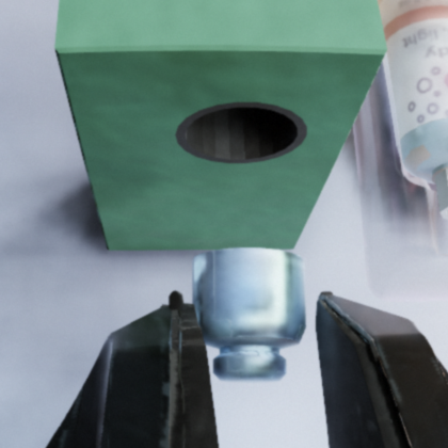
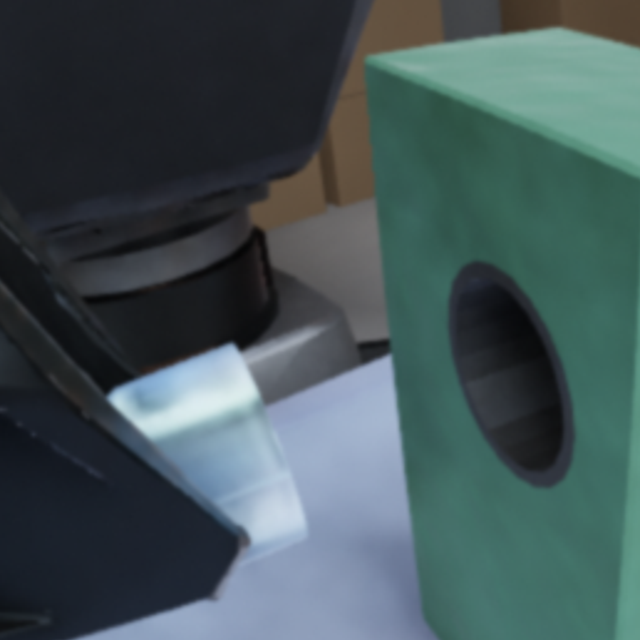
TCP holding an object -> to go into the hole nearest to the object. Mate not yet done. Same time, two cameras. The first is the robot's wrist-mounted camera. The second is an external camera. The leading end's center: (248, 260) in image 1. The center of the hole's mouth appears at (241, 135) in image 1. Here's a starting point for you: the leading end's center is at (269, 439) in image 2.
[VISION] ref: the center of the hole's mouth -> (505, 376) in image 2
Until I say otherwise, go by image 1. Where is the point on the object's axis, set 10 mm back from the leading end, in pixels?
(249, 325)
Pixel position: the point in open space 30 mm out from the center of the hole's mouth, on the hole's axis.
(250, 309)
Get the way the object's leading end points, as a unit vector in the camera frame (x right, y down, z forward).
[0.01, -0.96, 0.27]
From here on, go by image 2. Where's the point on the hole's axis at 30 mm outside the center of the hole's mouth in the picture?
(193, 486)
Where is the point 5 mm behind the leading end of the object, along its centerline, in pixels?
(213, 462)
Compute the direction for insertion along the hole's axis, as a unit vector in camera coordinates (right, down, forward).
[0.85, -0.29, 0.44]
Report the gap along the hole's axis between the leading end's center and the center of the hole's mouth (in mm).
22.8
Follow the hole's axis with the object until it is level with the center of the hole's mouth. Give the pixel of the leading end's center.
(503, 358)
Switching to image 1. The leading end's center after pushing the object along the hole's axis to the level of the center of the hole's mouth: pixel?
(241, 130)
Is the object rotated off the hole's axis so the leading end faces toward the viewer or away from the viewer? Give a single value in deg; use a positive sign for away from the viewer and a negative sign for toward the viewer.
-4
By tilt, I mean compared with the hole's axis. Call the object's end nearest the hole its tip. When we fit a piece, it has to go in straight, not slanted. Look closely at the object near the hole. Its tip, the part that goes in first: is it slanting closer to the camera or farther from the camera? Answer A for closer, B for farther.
A
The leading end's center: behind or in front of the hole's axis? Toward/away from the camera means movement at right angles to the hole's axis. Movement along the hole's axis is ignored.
In front
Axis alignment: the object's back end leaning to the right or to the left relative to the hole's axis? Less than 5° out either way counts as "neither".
neither
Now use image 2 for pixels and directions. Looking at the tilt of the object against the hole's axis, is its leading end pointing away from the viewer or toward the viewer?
Toward
